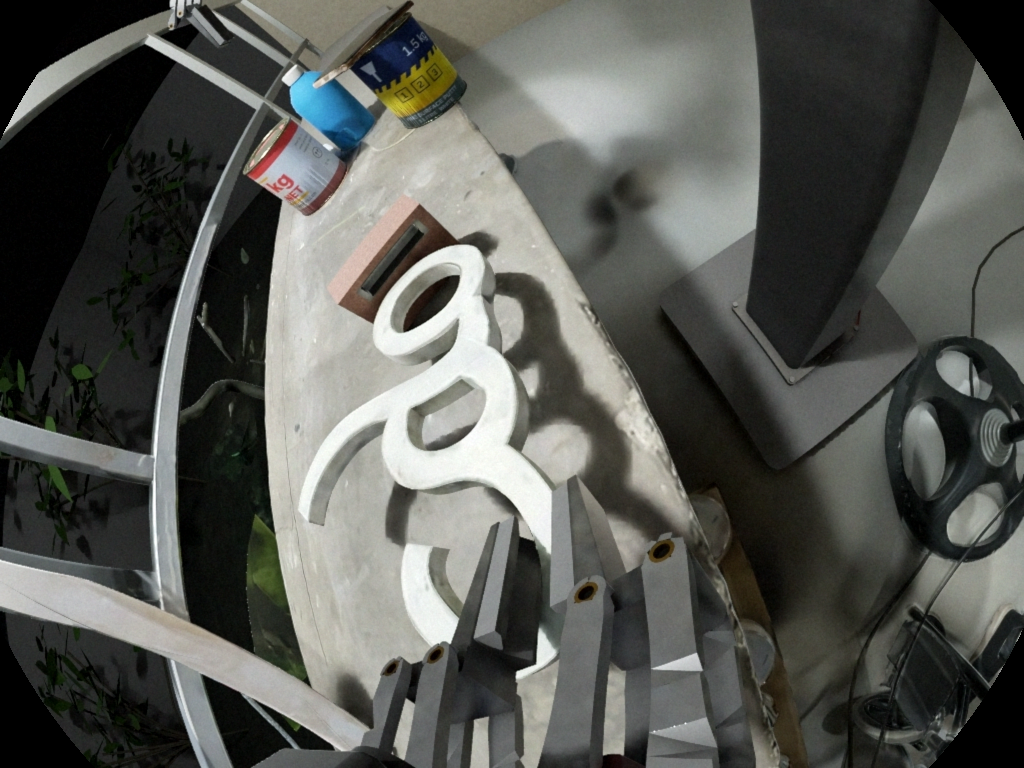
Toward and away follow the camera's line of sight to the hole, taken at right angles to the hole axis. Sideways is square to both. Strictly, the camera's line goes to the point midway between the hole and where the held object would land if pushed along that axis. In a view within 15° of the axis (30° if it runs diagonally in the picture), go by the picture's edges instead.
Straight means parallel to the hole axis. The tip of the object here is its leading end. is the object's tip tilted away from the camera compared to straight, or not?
yes
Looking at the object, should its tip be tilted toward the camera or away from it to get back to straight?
toward
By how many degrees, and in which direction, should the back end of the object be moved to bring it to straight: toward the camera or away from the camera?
10°, away from the camera
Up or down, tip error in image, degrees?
Up 19°
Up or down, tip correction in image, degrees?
Down 19°
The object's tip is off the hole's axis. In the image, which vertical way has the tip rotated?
Up
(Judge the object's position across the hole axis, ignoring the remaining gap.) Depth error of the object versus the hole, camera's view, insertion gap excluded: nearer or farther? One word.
farther
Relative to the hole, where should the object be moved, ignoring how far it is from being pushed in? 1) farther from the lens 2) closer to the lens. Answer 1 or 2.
2
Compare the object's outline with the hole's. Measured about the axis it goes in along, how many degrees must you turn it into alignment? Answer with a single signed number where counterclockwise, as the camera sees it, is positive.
+2 degrees
